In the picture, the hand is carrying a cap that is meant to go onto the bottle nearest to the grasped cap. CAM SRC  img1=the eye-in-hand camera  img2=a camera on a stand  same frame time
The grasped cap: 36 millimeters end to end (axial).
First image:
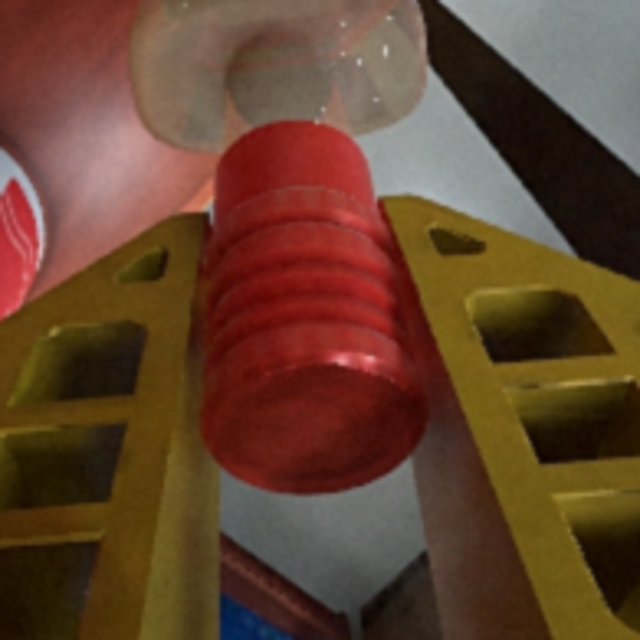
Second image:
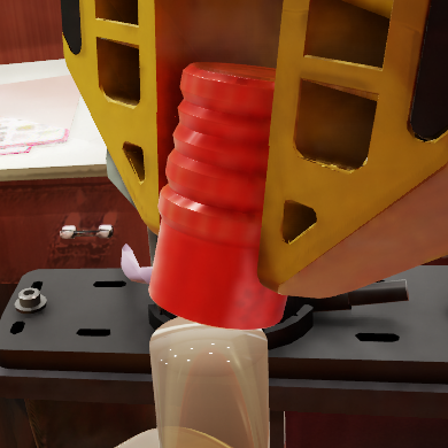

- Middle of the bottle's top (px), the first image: [288, 148]
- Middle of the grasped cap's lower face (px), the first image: [292, 178]
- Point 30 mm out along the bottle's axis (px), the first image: [300, 253]
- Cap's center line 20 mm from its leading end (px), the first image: [303, 297]
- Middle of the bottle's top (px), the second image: [207, 342]
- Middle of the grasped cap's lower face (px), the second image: [213, 305]
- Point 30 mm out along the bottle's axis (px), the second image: [196, 172]
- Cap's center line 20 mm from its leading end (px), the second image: [239, 183]
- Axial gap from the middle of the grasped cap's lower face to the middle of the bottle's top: 6.3 mm
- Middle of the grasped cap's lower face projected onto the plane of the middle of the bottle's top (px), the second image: [215, 337]
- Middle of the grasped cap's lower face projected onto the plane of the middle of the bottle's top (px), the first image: [290, 160]
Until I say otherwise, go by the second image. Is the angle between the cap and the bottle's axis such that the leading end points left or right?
Left
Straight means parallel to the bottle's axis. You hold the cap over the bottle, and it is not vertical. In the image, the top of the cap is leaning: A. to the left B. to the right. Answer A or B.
B
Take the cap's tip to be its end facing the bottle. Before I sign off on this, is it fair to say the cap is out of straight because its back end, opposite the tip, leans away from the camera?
Yes
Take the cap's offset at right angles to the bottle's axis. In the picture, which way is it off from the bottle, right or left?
right
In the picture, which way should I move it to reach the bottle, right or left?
left
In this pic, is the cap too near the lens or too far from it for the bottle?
Too far
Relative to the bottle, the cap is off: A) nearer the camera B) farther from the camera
B
